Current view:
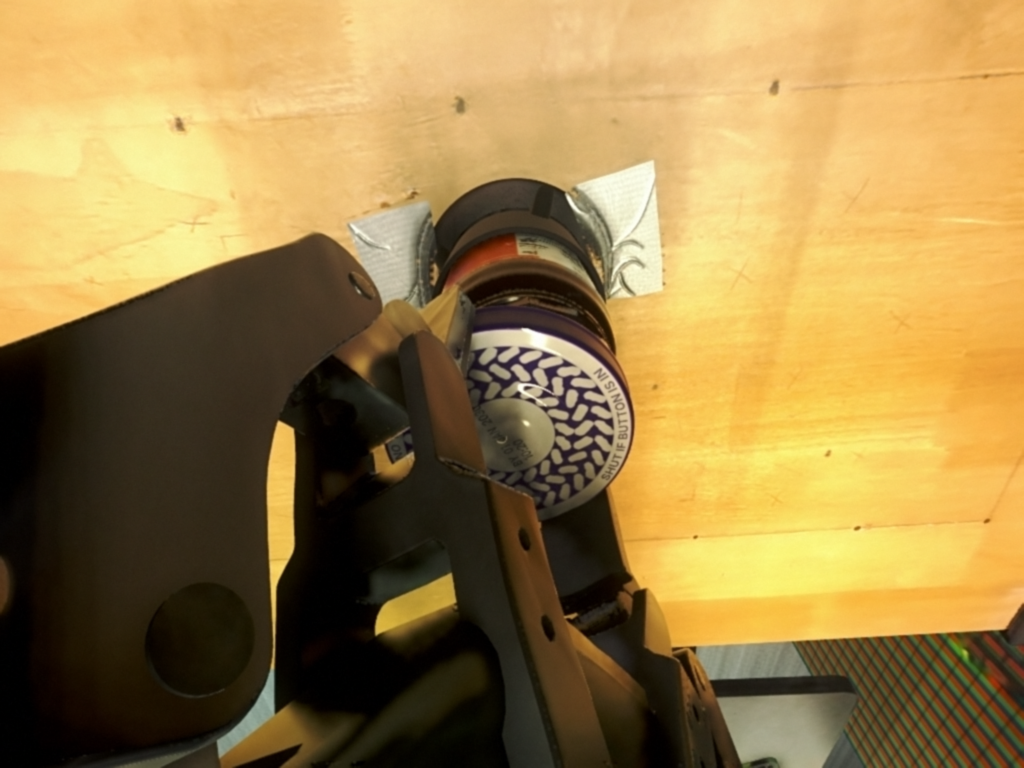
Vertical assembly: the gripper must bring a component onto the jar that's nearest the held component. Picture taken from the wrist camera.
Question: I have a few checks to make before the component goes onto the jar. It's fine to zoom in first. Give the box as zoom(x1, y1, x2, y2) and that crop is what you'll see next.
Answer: zoom(250, 170, 670, 590)
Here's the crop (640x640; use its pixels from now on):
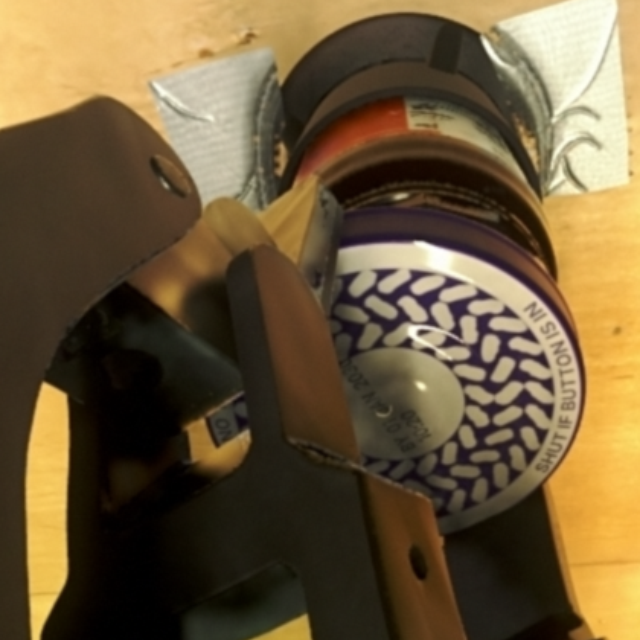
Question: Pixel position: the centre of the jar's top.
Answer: x=420, y=336
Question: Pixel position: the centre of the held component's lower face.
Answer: x=393, y=377
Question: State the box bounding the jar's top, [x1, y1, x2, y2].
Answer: [282, 203, 558, 446]
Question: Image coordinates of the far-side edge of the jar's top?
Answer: x=426, y=446
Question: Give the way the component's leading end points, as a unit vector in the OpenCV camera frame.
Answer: [0.00, -0.53, 0.85]
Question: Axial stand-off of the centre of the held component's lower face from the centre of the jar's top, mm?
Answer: 26 mm
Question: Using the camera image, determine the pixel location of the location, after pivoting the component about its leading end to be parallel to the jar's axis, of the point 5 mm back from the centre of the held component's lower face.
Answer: x=394, y=393
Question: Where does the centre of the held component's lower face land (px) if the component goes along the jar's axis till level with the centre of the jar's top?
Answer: x=391, y=310
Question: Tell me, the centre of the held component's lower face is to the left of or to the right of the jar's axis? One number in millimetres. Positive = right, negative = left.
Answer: -6
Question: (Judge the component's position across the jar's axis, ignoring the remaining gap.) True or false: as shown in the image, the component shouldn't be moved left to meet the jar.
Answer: True
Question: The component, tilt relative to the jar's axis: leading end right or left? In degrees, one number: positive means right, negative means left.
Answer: +1
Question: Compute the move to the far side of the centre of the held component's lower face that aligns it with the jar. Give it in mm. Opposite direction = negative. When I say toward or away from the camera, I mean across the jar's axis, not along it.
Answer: +7
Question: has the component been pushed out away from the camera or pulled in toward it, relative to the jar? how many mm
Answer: pulled in toward the camera, 7 mm
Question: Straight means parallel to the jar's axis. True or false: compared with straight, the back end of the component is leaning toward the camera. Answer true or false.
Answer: false
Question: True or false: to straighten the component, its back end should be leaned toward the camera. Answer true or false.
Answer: true
